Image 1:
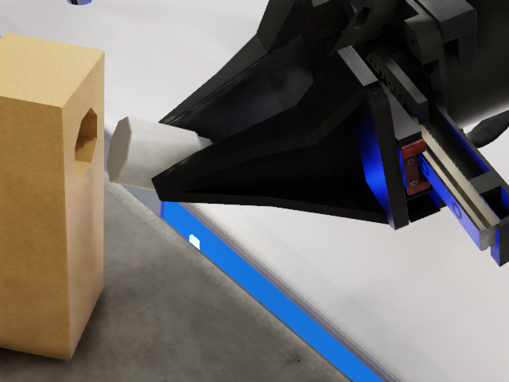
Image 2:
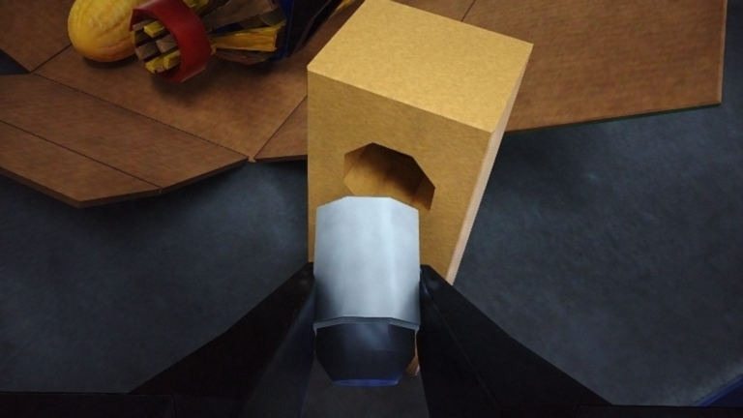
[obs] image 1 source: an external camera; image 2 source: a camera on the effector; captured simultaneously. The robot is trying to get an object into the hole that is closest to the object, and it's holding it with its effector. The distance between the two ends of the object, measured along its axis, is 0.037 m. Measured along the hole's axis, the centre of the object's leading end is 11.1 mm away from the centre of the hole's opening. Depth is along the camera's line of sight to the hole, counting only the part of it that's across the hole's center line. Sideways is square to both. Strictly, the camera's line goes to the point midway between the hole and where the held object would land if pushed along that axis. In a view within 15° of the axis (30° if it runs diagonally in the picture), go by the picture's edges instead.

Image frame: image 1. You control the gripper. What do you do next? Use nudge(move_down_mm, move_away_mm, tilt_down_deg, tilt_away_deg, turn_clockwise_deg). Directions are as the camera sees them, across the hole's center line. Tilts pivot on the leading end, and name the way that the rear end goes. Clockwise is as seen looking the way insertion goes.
nudge(0.0, 0.4, -2, -30, 0)
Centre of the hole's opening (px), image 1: (86, 143)
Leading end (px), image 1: (117, 149)
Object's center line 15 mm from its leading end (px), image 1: (158, 157)
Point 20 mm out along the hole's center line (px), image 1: (143, 153)
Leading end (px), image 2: (367, 214)
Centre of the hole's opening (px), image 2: (387, 184)
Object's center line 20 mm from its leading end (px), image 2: (365, 301)
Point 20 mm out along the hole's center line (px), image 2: (352, 243)
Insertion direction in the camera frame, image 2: [0.40, -0.68, 0.62]
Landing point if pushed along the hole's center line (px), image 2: (385, 183)
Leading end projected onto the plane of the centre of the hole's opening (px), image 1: (86, 143)
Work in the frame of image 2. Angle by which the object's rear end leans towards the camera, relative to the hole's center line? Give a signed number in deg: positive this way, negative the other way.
-12.5
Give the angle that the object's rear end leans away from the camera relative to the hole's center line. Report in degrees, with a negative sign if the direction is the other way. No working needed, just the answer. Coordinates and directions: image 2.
12.5
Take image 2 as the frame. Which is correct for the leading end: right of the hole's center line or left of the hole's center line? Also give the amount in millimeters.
0.4 mm left
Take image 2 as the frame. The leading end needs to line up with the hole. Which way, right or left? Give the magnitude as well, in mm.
0.4 mm right
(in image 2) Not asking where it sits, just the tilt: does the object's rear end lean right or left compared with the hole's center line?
Right
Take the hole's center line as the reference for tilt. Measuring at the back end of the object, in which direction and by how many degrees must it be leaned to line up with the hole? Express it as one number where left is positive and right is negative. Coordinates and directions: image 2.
+27.5°
